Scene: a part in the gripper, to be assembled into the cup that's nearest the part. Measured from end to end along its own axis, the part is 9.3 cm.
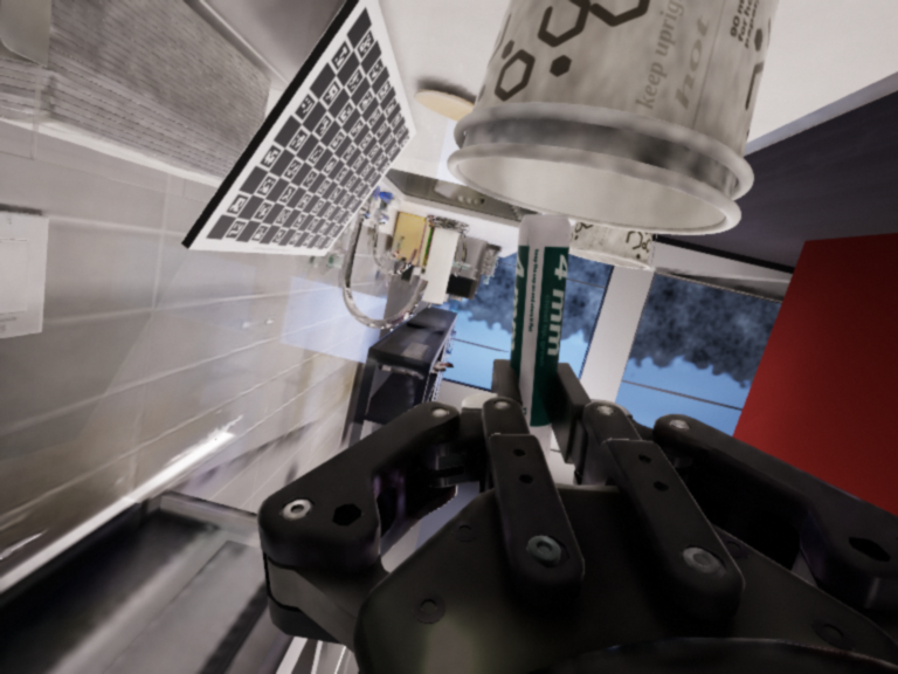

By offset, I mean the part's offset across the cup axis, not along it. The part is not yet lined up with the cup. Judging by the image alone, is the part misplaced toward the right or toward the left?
Toward the left
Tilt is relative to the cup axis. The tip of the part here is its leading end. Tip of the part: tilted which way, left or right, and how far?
10° to the left
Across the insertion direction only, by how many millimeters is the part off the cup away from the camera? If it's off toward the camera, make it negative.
+5.5 mm
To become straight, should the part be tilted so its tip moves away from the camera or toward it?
It should be tilted so its tip moves away from the camera.
